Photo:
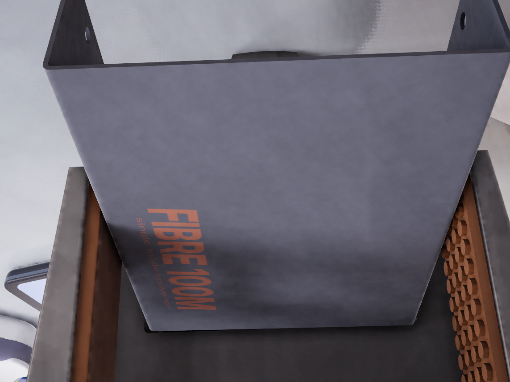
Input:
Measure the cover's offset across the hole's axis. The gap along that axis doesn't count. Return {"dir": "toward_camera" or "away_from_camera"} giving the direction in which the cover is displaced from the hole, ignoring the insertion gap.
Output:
{"dir": "toward_camera"}
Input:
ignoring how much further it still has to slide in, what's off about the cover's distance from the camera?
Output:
it's too close
